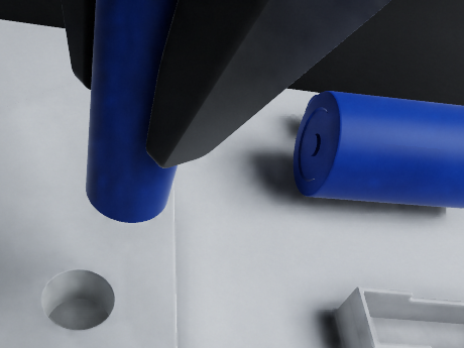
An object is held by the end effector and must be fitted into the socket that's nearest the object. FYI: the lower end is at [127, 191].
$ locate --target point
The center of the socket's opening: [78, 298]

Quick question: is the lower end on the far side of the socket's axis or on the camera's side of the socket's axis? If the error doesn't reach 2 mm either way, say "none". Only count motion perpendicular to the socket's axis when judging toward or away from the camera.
far side
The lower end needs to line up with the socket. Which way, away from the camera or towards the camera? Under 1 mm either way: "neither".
towards
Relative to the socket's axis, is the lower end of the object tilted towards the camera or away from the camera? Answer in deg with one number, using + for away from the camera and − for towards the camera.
+2.8
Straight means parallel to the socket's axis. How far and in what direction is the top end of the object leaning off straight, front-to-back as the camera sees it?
2.8° toward the camera
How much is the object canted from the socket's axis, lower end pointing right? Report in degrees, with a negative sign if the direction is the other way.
-2.1
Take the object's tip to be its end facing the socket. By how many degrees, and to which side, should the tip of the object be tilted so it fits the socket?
2.1° to the right
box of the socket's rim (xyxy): [42, 269, 114, 329]
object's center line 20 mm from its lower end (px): [141, 105]
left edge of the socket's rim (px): [42, 296]
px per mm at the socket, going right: 4.3
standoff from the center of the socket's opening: 29.9 mm
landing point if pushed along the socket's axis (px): [117, 279]
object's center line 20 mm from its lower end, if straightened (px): [137, 100]
